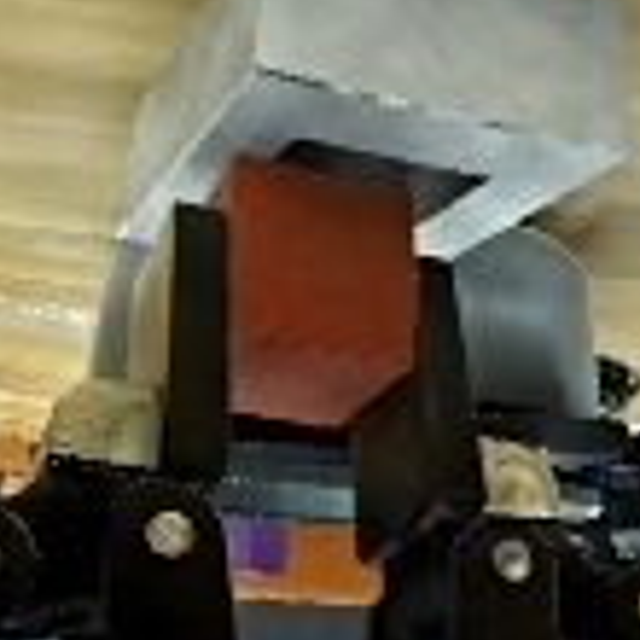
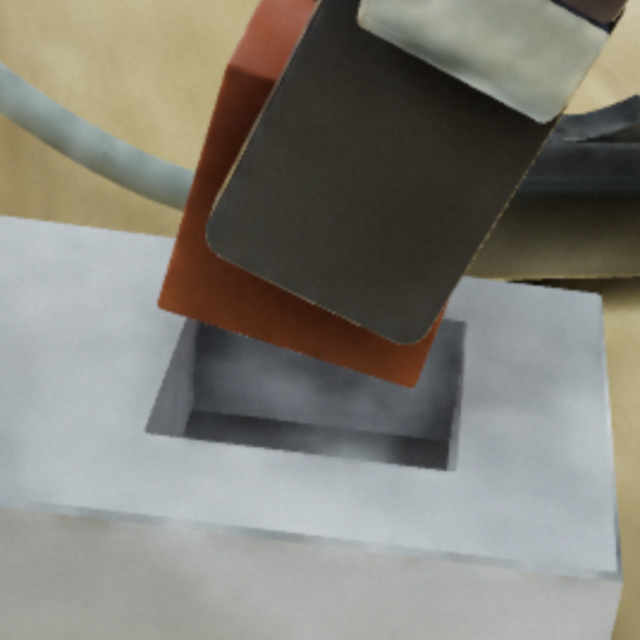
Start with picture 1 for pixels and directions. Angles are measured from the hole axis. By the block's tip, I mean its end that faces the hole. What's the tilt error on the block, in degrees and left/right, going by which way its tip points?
3° left
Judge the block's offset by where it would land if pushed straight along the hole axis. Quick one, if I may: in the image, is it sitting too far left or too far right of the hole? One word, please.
left
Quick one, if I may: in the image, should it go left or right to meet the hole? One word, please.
right
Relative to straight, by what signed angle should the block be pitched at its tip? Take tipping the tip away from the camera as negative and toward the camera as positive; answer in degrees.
+12°
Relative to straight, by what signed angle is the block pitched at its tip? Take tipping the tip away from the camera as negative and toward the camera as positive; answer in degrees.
-12°
